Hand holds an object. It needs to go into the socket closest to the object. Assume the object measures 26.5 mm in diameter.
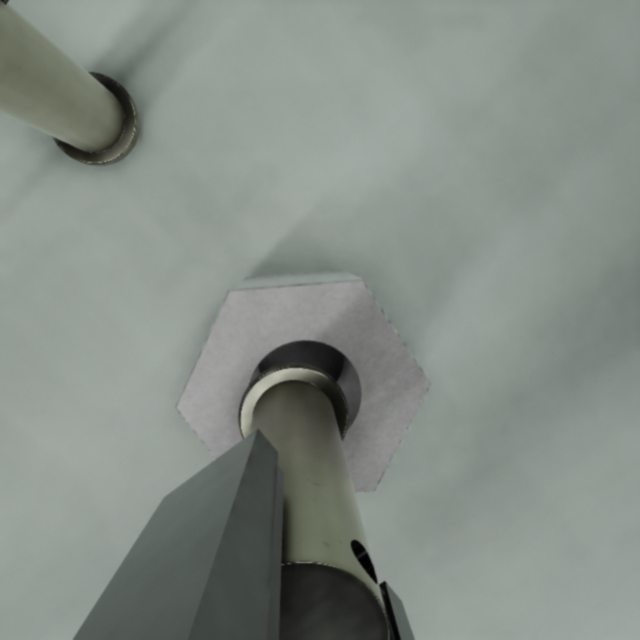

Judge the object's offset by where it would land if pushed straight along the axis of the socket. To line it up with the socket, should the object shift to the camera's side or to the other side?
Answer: the camera's side

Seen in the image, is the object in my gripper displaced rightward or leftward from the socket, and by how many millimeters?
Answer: Leftward, 3.1 mm

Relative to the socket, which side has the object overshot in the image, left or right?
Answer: Left
